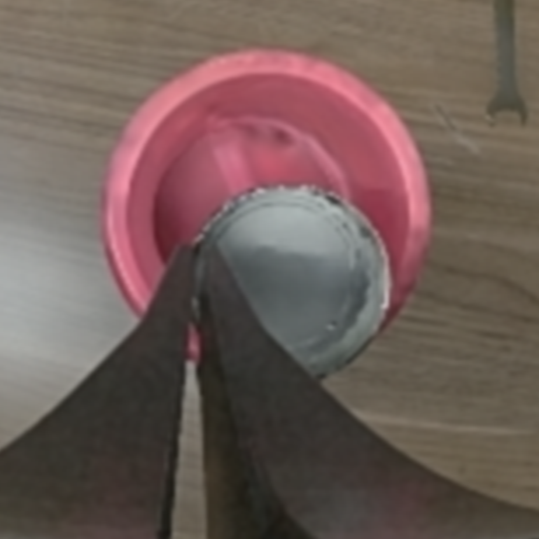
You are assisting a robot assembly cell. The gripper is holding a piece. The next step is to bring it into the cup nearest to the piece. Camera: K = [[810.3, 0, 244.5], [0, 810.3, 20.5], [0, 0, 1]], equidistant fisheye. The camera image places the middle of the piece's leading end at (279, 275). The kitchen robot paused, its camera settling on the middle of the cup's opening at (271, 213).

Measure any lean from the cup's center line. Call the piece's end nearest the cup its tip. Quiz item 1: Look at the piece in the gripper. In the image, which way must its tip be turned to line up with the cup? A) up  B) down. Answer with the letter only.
B

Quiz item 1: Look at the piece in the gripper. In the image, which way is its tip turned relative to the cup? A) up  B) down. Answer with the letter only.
A

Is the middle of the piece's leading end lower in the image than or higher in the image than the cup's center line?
Lower

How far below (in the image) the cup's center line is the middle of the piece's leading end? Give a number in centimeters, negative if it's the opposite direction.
1.3

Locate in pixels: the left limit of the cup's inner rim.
(126, 211)

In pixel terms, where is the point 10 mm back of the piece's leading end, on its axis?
(286, 283)

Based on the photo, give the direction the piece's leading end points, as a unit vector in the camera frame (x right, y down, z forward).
[-0.09, 0.16, 0.98]

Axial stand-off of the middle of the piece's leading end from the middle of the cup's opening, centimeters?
Hard to tell from nearly end-on: about 0 to 1.1 cm. A look from the side would settle it.

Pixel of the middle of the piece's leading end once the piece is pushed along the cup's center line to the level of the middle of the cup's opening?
(275, 274)

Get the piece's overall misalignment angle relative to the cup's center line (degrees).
7°
